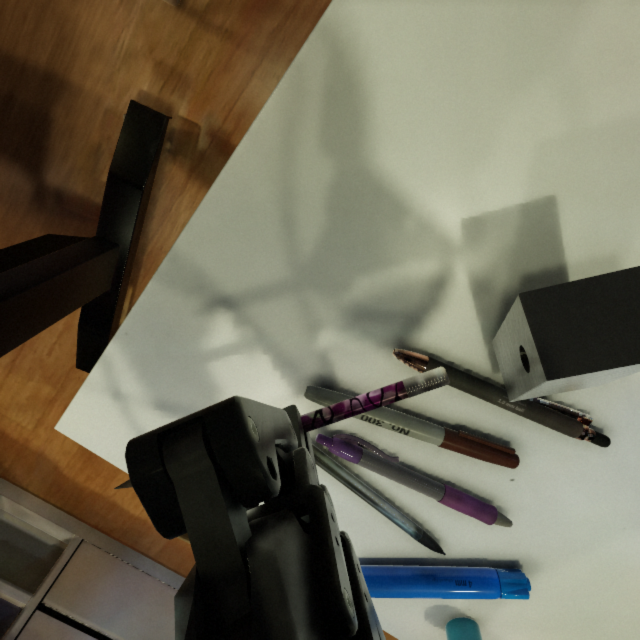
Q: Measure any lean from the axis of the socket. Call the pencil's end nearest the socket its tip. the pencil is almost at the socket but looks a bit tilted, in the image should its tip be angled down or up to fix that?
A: its tip should be angled down.
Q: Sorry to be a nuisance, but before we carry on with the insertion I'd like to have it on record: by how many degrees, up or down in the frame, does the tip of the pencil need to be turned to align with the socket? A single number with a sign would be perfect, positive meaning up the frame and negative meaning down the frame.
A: -8°
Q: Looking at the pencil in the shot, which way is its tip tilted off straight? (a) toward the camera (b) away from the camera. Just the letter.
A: b
